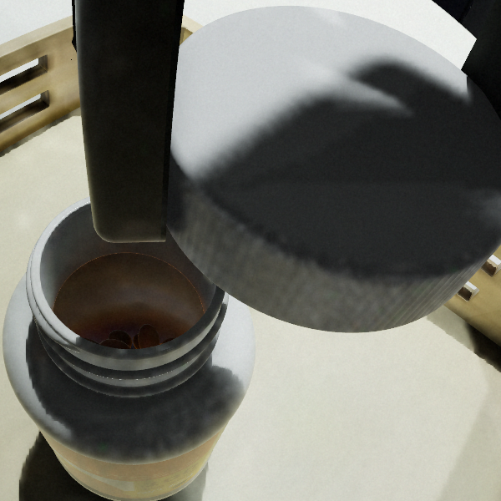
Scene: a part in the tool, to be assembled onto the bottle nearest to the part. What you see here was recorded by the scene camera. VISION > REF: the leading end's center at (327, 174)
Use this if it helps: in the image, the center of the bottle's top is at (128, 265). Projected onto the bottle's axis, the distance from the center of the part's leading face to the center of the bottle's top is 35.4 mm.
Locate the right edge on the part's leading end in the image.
(478, 209)
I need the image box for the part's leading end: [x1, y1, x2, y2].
[152, 69, 479, 333]
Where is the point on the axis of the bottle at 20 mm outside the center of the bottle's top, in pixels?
(130, 188)
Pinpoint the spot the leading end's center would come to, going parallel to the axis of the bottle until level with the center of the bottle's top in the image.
(262, 316)
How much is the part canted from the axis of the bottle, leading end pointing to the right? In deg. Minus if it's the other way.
+2
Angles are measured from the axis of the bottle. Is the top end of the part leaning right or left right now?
Left
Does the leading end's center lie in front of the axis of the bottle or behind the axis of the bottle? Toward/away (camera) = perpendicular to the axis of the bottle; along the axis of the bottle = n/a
in front
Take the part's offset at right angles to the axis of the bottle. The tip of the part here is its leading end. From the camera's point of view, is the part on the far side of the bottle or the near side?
The near side
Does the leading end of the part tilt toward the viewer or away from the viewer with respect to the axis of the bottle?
away
